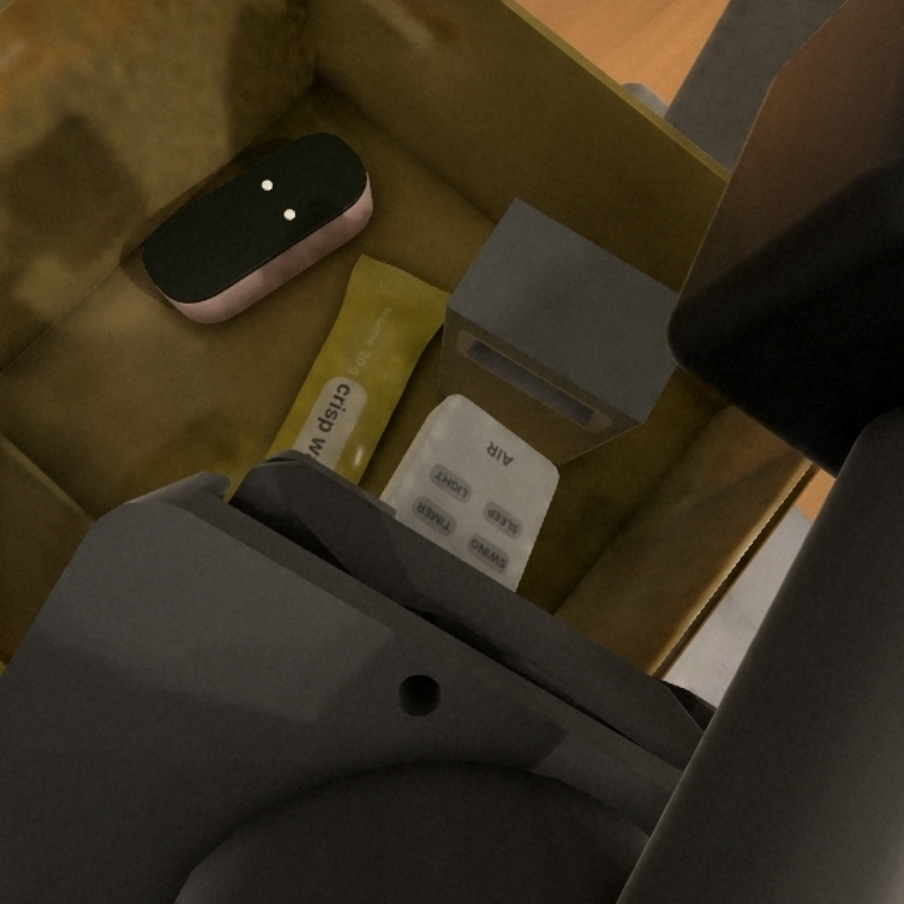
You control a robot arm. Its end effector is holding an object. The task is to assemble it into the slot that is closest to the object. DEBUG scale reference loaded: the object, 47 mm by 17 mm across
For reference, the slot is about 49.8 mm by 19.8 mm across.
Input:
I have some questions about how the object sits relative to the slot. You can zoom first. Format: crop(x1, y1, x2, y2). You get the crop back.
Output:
crop(290, 290, 650, 650)
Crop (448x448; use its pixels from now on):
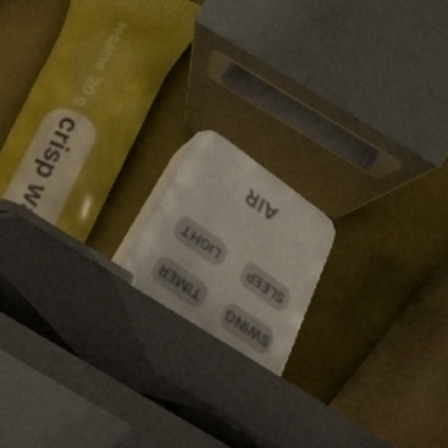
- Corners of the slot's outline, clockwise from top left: (225, 58), (389, 156), (366, 171), (219, 82)

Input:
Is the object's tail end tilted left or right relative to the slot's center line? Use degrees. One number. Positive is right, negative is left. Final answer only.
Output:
+4

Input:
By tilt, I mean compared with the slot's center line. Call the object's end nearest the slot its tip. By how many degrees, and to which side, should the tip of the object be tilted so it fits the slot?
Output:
4° to the right
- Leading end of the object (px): (260, 183)
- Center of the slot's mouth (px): (299, 117)

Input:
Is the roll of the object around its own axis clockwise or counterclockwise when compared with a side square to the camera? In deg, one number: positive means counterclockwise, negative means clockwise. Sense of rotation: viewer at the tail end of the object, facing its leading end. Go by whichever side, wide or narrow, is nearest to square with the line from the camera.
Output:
-19
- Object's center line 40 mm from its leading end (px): (200, 307)
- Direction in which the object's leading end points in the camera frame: [0.41, -0.76, 0.51]

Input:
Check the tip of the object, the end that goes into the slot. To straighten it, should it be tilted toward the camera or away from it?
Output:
Toward the camera

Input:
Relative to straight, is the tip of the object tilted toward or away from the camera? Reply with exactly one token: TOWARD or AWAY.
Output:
AWAY
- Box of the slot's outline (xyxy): [219, 58, 389, 171]

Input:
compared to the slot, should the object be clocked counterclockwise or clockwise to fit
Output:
counterclockwise

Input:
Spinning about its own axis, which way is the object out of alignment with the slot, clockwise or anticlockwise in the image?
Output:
It's out clockwise.

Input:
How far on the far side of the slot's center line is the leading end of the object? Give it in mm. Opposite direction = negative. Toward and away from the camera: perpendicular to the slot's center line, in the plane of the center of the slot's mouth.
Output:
-0.3
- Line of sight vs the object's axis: 56°
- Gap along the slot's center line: 21.7 mm
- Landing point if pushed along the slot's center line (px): (300, 117)

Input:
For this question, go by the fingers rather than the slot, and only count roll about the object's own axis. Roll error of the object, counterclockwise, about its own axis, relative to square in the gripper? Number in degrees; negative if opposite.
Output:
-6
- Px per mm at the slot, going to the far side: 1.2
